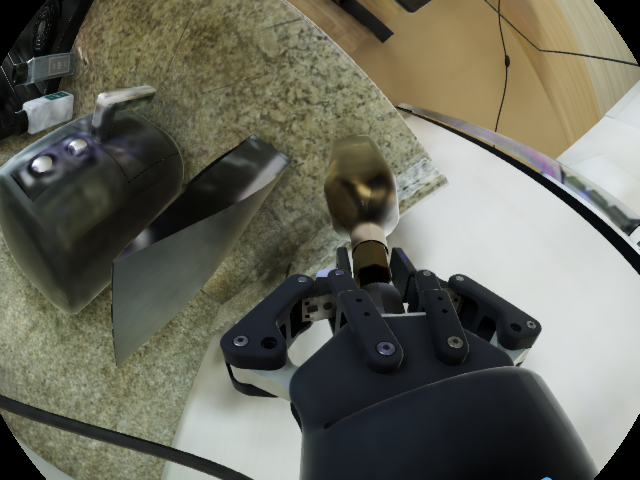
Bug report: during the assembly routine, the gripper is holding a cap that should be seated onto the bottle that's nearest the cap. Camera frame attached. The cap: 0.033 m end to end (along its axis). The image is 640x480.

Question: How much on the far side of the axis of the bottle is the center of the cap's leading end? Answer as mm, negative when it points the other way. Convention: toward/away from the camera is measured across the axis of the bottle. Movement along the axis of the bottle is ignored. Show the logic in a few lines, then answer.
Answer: Leading end at (375, 300), bottle at (373, 279)
Gap along the axis ≈ 17.0 mm
Pushed straight on, it lands at (372, 280)
Its miss has a component of 1.8 px to the far side
Scale that way ≈ 1.12 px/mm
Offset = 1.8 / 1.12 = 1.6 mm
Answer: 1.6
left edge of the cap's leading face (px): (349, 304)
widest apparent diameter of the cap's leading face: 51 px
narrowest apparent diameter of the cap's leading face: 34 px
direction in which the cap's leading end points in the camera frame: [0.02, -0.54, 0.84]
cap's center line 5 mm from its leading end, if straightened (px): (375, 306)
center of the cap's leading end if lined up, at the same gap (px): (375, 298)
